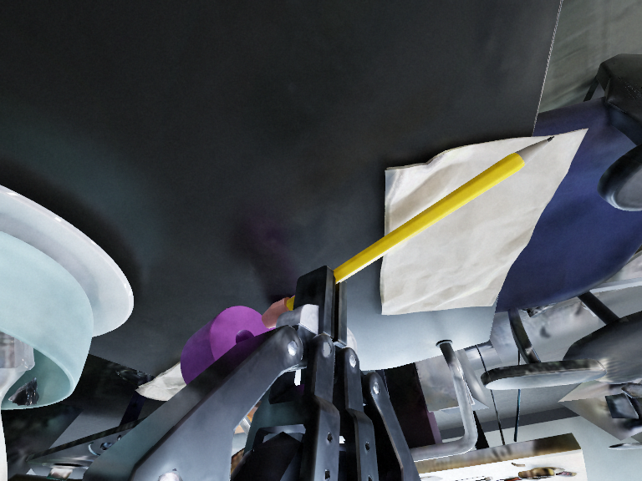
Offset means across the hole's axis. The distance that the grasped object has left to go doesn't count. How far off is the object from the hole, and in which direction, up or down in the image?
3 mm up

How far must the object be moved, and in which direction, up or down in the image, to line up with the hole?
3 mm down

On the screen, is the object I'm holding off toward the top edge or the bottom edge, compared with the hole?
top

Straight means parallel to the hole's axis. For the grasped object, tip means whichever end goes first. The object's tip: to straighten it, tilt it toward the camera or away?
Away, by 7°.

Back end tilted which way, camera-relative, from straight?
Away from the camera.
